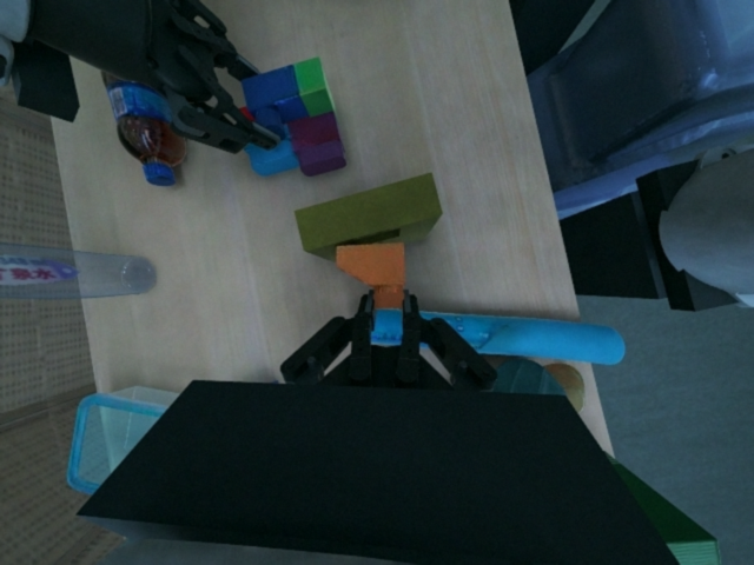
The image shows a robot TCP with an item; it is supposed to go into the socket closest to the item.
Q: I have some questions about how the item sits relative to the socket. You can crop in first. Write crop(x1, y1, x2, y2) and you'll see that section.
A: crop(300, 180, 440, 320)
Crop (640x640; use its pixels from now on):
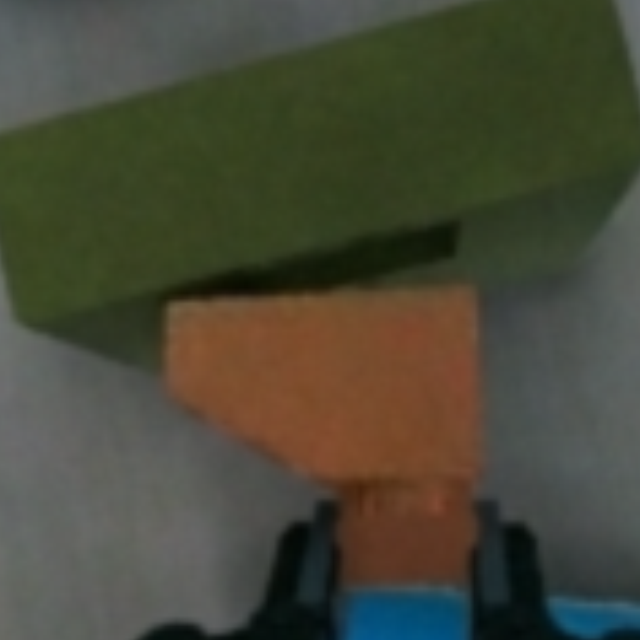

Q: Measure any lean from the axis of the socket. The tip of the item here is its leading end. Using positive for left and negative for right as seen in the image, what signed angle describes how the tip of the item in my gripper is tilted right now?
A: -12°

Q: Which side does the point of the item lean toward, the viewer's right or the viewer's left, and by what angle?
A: The viewer's right, 12°

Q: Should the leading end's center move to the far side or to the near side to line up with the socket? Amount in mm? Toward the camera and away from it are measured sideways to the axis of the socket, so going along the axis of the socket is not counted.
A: Unclear from this view: probably between 0 mm and 23 mm to the far side. I'd look again from closer, or from another side.

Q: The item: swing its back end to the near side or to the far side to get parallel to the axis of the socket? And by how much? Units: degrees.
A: far side, 7°

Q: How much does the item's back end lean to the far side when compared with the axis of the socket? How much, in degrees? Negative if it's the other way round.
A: -7
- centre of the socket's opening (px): (314, 276)
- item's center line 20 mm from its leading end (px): (329, 407)
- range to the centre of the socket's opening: 23.2 cm
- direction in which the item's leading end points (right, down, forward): [-0.03, -0.99, 0.15]
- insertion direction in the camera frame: [-0.24, -0.97, 0.03]
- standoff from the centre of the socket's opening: 11 mm
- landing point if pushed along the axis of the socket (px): (313, 265)
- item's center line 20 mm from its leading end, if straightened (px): (349, 406)
